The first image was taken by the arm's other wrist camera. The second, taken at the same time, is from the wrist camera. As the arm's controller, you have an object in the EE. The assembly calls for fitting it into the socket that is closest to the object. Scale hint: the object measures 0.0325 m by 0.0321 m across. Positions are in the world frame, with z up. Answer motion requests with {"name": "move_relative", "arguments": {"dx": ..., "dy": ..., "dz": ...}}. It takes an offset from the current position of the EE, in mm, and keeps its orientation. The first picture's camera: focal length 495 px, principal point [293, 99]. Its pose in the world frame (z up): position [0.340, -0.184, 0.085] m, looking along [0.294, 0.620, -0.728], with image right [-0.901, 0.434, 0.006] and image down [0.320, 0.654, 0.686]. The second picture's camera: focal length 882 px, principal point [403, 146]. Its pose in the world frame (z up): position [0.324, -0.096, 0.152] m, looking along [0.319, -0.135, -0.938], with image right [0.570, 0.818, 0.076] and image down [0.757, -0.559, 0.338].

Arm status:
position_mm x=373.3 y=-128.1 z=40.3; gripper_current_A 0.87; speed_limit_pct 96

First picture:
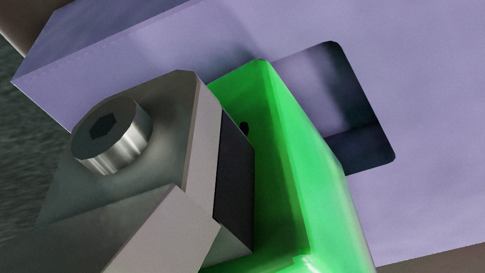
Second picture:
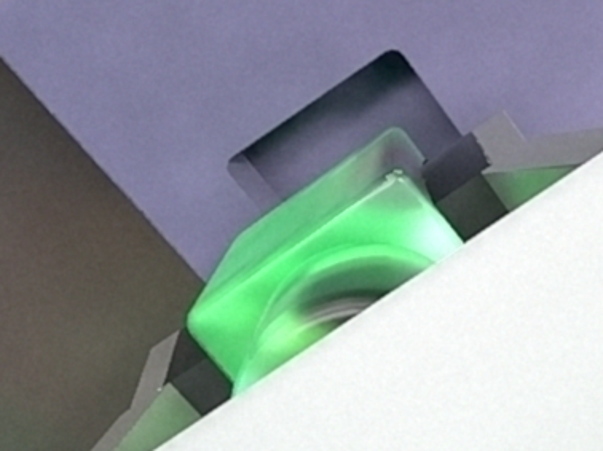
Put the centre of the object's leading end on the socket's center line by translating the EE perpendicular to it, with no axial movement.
{"name": "move_relative", "arguments": {"dx": -8.8, "dy": 5.6, "dz": 0.0}}
